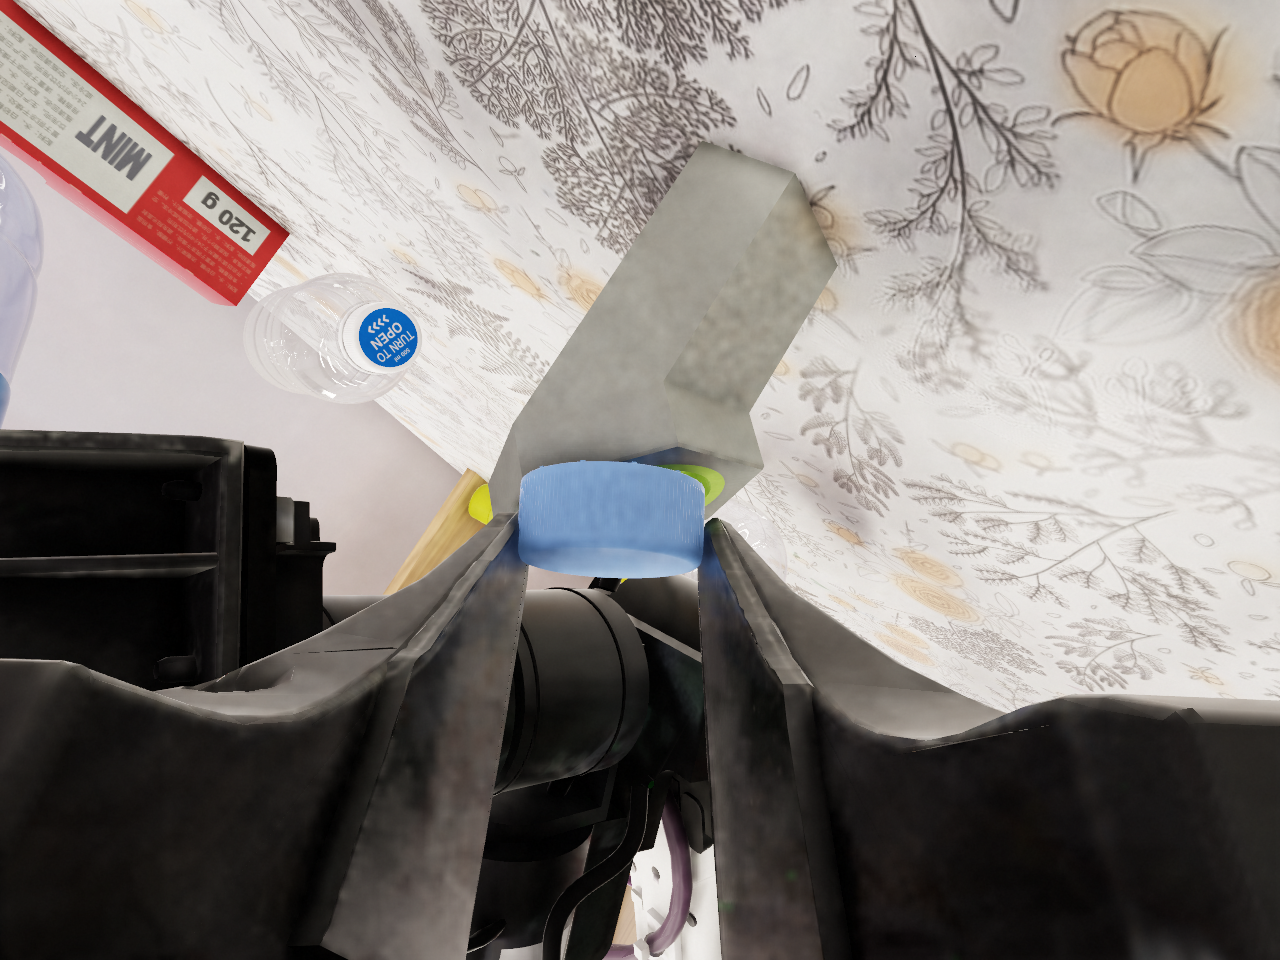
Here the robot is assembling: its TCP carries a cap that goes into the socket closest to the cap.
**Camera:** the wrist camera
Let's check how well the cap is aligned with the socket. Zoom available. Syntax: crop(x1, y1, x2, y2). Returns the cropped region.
crop(390, 210, 880, 700)
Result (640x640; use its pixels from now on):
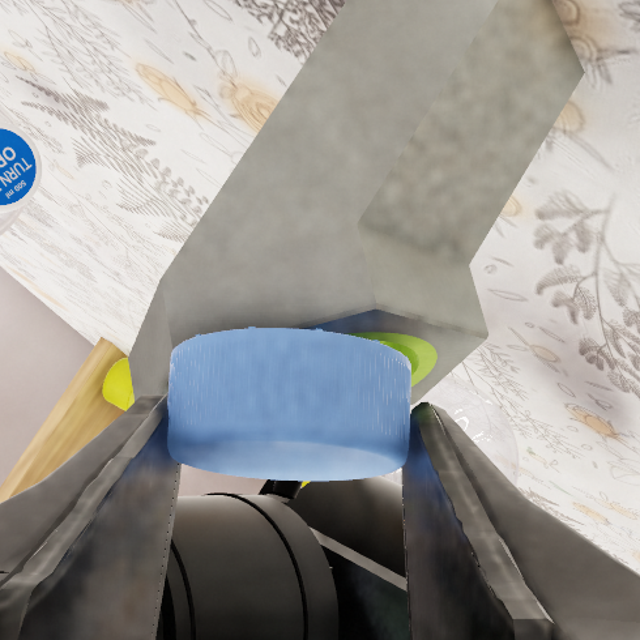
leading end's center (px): (291, 361)
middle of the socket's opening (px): (311, 385)
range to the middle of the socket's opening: 17.1 cm
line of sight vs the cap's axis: 75°
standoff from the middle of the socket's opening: 4.2 mm
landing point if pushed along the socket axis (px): (285, 333)
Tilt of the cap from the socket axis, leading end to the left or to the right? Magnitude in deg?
14° right
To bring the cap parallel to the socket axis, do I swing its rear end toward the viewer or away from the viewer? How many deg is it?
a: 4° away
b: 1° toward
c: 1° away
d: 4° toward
d
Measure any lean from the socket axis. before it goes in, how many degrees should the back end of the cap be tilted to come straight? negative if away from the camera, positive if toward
+4°
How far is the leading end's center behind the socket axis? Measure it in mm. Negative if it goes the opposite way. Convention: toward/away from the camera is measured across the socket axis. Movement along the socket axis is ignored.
-24.4
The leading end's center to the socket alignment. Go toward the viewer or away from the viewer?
away
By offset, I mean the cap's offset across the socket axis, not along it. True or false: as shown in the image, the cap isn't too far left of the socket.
False
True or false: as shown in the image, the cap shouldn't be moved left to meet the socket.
True
